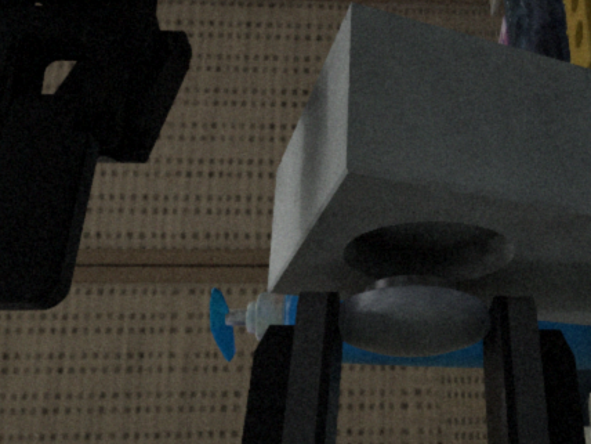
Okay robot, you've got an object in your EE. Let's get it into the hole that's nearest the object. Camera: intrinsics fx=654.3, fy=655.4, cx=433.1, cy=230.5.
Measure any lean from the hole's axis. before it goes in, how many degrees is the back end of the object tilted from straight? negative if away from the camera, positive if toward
+3.7°
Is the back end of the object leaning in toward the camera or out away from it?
toward
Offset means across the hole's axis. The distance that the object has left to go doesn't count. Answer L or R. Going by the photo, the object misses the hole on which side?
L
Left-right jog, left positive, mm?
-3.3 mm
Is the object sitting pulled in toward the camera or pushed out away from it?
Pushed out away from the camera, 13.6 mm.
